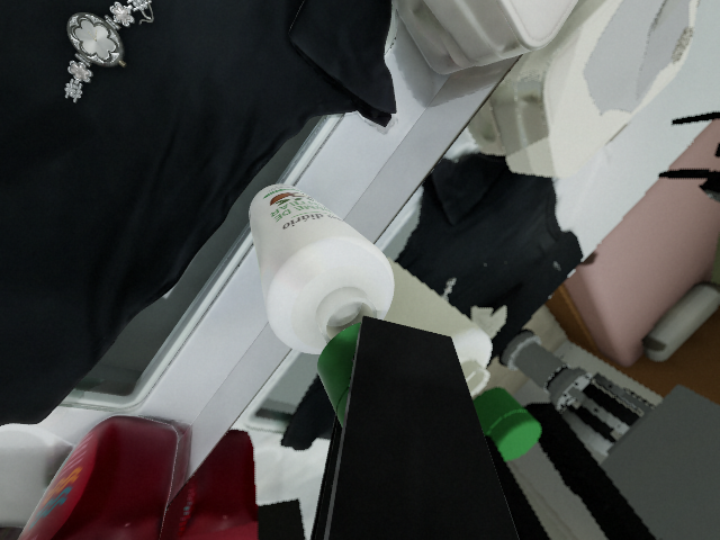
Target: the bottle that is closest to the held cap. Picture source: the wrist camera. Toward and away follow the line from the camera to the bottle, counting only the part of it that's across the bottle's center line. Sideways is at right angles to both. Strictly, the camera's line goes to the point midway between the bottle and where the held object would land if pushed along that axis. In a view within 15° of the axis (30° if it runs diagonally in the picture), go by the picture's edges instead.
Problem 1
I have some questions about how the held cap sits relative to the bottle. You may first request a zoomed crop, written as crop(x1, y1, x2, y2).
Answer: crop(270, 270, 410, 410)
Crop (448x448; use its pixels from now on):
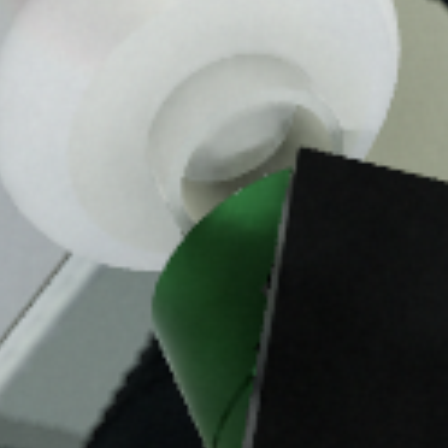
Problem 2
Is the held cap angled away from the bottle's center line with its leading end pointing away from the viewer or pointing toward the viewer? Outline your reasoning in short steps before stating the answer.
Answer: If it were straight, the held cap would be seen about 49° from end-on
It's seen about 57° from end-on
Its tail end leans 57 - 49 = 8° away from the viewer, so its leading end points toward the viewer
=> Toward
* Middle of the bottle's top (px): [259, 172]
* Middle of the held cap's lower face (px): [275, 263]
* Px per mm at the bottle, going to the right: 7.4
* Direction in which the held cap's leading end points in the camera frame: [-0.47, -0.50, 0.73]
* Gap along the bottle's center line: 14.5 mm
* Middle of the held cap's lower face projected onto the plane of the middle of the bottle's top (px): [235, 191]
